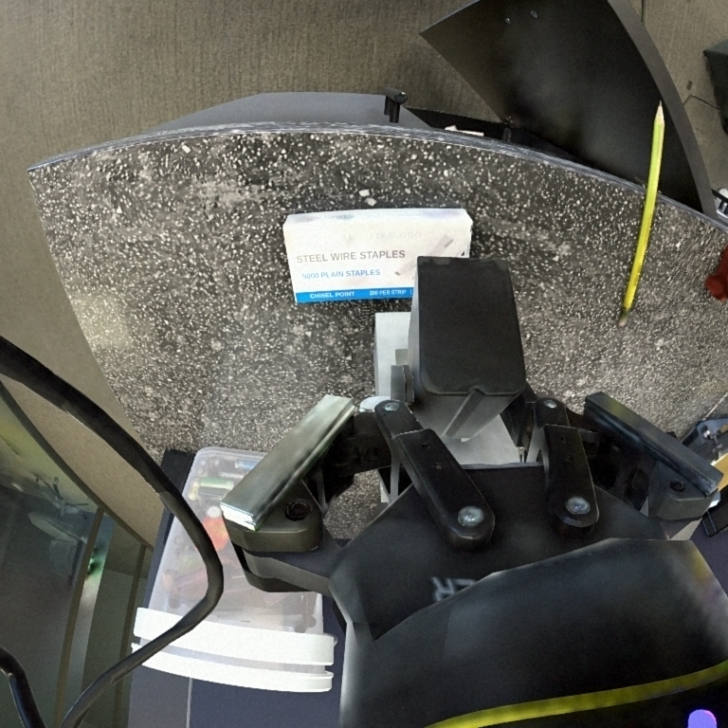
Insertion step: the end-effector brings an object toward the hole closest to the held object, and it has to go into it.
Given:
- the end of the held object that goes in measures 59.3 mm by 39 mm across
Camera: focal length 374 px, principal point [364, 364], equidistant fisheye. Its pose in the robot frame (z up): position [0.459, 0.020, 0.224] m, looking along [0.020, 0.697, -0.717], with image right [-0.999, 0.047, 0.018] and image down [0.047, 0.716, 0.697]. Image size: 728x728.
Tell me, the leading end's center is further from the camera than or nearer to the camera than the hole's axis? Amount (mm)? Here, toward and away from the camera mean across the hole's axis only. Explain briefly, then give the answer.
Leading end at [443, 385], hole at [433, 392]
Gap along the axis ≈ 7.5 mm
Pushed straight in, it lands at [441, 392]
Its miss has a component of 3.1 px further from the camera
Scale that way ≈ 1.59 px/mm
Offset = 3.1 / 1.59 = 1.9 mm
So: 1.9 mm further

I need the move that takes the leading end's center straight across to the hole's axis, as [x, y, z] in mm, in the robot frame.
[4.7, 0.1, 0.2]

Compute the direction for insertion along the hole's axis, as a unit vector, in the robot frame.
[0.00, 0.97, -0.25]

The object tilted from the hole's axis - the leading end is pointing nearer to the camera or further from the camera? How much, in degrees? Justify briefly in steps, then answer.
If it were straight, the object would be seen about 29° from end-on
It's seen about 22° from end-on
Its tail end leans 29 - 22 = 7° nearer to the camera, so its leading end points further from the camera
So: 7° further

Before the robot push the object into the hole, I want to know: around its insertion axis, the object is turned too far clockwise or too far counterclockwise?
Too far clockwise

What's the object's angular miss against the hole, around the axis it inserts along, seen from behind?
4 degrees clockwise

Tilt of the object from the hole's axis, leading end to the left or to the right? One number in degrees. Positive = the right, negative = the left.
-2

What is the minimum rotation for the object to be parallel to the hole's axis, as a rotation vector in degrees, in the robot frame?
[8, 0, -1]

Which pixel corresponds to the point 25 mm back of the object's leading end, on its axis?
[451, 367]

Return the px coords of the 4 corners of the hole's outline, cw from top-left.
[394, 348], [460, 346], [475, 441], [400, 445]

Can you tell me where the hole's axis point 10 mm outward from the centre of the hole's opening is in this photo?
[435, 384]

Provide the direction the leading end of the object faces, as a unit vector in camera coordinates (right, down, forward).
[0.05, 0.39, 0.92]
